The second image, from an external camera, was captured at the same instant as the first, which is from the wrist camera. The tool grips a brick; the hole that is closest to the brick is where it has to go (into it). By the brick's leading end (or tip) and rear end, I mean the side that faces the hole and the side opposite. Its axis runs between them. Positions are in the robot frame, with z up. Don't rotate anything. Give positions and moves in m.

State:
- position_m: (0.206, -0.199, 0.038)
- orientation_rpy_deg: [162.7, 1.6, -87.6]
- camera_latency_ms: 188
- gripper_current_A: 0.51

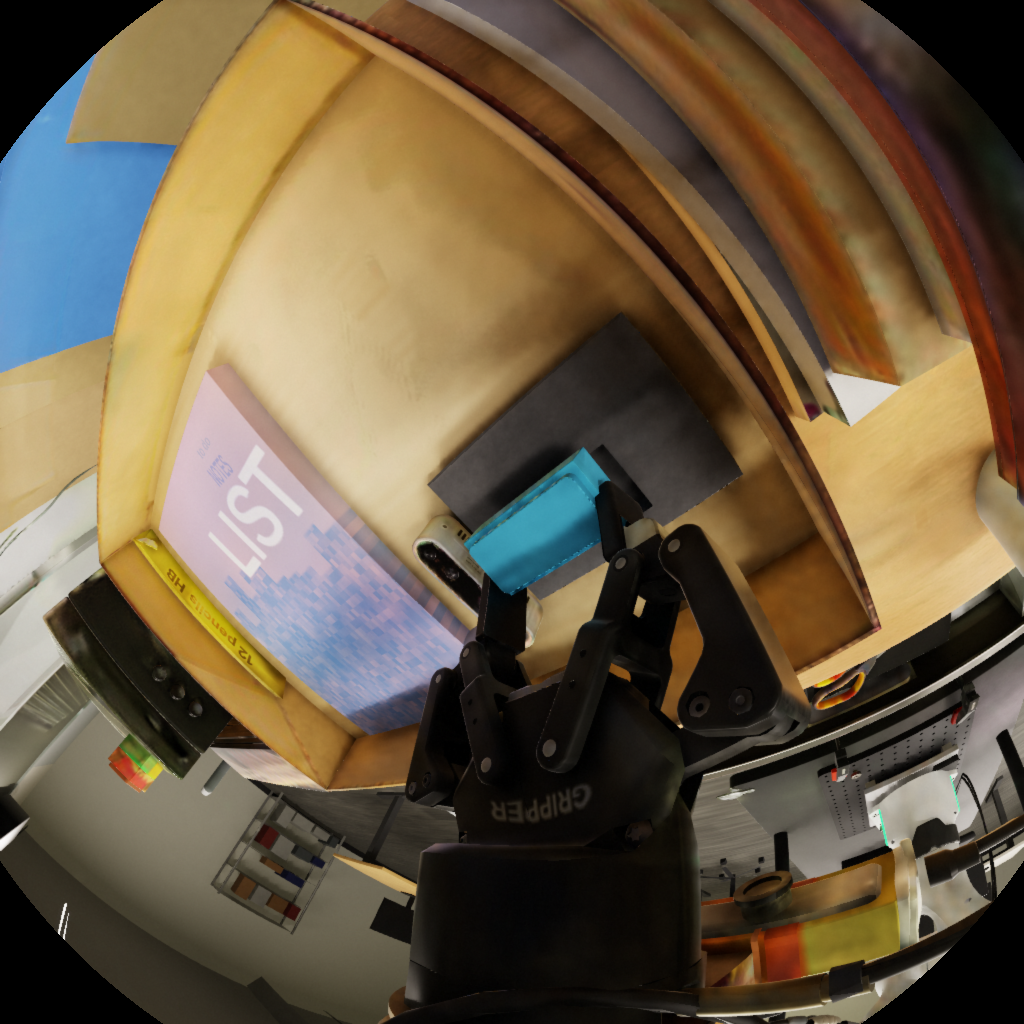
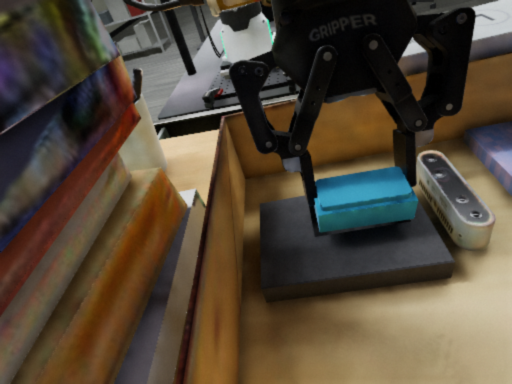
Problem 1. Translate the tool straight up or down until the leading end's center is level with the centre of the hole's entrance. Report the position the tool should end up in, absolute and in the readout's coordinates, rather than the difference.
(0.206, -0.199, 0.026)
